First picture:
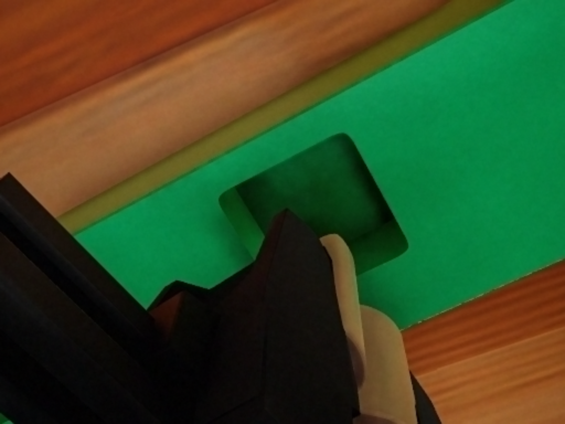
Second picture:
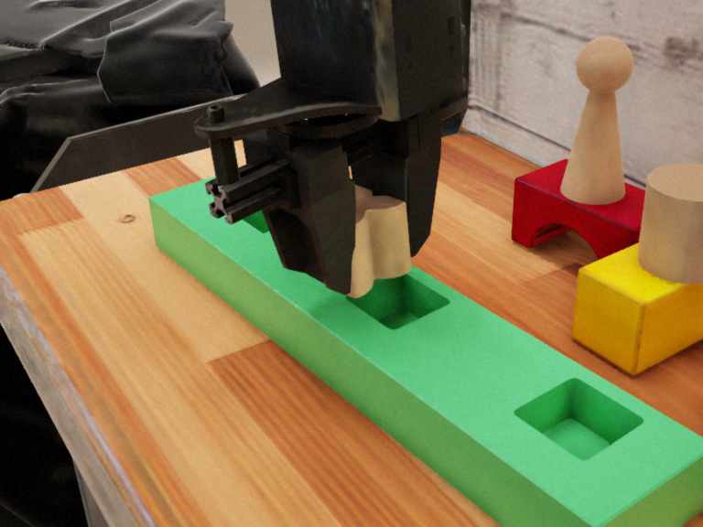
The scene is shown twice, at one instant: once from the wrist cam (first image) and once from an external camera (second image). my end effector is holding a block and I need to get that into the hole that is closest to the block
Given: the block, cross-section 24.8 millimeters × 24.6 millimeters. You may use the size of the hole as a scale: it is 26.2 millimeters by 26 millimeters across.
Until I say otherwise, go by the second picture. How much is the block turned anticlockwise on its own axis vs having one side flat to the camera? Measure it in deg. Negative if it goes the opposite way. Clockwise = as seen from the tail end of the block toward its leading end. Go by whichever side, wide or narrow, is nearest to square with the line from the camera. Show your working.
Across its leading end, its midline runs from (331, 286) to (390, 258)
Square to the camera, that would run from (324, 276) to (399, 267)
So it's rolled about 35° anticlockwise
Answer: 35
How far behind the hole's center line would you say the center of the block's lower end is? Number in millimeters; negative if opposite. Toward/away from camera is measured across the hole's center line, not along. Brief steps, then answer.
The second picture: leading end at (361, 272), hole at (397, 299)
The first picture: leading end at (307, 314), hole at (314, 223)
Let g be the gap along the axis, d the offset away from the second picture's camera, and s the offset to the right in the second picture
s ≈ -11.7 mm
In the second picture it looks 9.2 mm out along the axis: 0.84 g + 0.54 d + 0.01 s = 9.2
In the first picture it looks -2.3 mm across the axis (right is positive): -0.97 d + 0.24 s = -2.3
Solving: g = 11.4 mm, d = -0.5 mm
Answer: -0.5
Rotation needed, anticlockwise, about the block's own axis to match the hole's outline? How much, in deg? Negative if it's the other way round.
-1
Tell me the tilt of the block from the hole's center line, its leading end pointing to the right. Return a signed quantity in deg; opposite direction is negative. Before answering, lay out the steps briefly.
Leading end at (361, 272)
10 mm back along its center line: (358, 245)
If it were straight, that would be at (360, 245)
The difference has a component of 2.3 px to the left
At about 3.12 px/mm, that's 2.3 / 3.12 = 0.7 mm
Its tail end leans asin(0.7 / 10) = 4° that way, so its leading end points to the right
Answer: 4
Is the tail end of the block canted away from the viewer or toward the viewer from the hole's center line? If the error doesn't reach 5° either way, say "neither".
neither
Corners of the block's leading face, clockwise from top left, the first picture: (206, 289), (338, 226), (405, 338), (279, 389)
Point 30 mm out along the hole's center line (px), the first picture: (321, 314)
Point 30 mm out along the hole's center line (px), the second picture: (397, 219)
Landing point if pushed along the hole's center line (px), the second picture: (362, 301)
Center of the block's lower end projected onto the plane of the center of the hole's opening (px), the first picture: (306, 281)
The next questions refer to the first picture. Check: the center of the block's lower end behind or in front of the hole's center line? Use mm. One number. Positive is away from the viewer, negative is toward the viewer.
11.5
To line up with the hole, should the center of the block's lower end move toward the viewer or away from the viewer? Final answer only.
Toward
